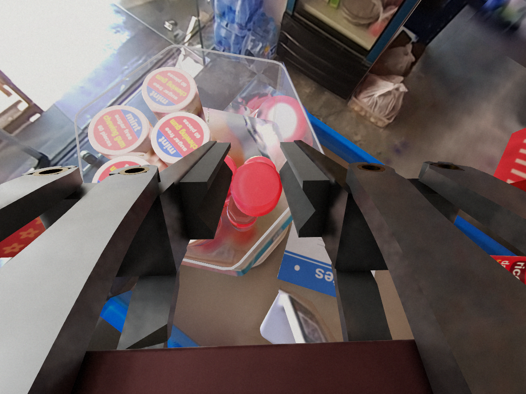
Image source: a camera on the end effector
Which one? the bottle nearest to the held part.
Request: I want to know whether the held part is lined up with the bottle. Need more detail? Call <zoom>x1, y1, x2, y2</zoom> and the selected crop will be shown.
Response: <zoom>210, 150, 310, 250</zoom>
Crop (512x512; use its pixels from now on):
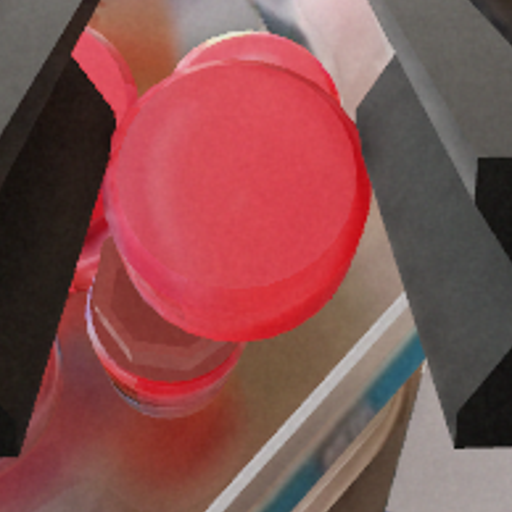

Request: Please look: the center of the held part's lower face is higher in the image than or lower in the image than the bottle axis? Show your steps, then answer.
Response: Lower end at [237, 225], bottle at [171, 281]
Gap along the axis ≈ 32.1 mm
Pushed straight on, it lands at [224, 277]
Its miss has a component of 4.8 px toward the top of the picture
Scale that way ≈ 6.51 px/mm
Offset = 4.8 / 6.51 = 0.7 mm
Final answer: higher

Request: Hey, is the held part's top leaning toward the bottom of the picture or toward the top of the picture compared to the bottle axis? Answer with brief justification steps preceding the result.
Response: Lower end at [237, 225]
20 mm back along its center line: [236, 171]
If it were straight, that would be at [250, 178]
The difference has a component of 7.8 px toward the top of the picture
At about 9.19 px/mm, that's 7.8 / 9.19 = 0.8 mm
Its top leans asin(0.8 / 20) = 2° that way, so its lower end points toward the bottom of the picture
Final answer: up

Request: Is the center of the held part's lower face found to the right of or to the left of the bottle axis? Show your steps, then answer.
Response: Lower end at [237, 225], bottle at [171, 281]
Gap along the axis ≈ 32.1 mm
Pushed straight on, it lands at [224, 277]
Its miss has a component of 52.9 px to the right
Scale that way ≈ 6.68 px/mm
Offset = 52.9 / 6.68 = 7.9 mm
Final answer: right

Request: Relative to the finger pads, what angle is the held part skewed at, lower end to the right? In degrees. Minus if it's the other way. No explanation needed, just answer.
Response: 0

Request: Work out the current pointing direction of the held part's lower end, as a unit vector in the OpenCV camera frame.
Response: [-0.03, 0.27, 0.96]

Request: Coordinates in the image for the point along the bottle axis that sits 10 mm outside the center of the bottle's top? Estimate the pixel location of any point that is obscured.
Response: [171, 267]
